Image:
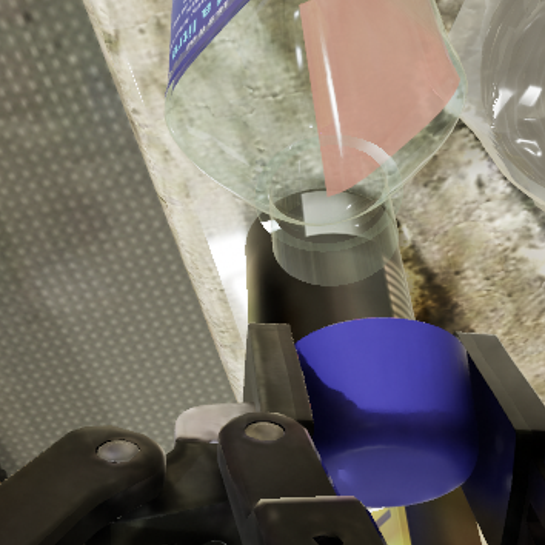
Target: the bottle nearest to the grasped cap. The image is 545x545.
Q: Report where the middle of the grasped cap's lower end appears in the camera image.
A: (373, 365)
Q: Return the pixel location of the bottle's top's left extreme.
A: (272, 251)
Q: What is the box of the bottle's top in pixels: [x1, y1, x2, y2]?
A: [272, 193, 398, 286]
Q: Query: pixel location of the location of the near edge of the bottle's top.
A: (327, 194)
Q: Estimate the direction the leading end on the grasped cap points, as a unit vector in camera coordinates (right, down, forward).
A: [0.01, -0.78, 0.63]
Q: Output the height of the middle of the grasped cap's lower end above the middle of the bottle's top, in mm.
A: 37.4
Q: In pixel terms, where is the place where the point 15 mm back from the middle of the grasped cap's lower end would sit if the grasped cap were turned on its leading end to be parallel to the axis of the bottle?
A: (386, 439)
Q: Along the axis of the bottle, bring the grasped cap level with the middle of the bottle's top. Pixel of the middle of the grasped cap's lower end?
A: (348, 218)
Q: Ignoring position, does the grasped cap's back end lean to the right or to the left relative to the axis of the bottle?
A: left
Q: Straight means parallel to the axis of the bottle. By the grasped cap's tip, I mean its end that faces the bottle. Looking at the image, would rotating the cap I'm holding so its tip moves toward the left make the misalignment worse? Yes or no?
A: No
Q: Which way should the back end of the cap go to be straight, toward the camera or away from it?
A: Toward the camera, by 10°.
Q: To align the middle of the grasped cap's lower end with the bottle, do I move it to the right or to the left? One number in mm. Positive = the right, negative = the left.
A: -3.4
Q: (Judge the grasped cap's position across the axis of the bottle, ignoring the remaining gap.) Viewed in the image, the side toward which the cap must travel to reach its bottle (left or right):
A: Left
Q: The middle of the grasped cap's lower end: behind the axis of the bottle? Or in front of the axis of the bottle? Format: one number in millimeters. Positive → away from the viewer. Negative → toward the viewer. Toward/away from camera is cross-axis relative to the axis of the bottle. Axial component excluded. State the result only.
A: -5.9
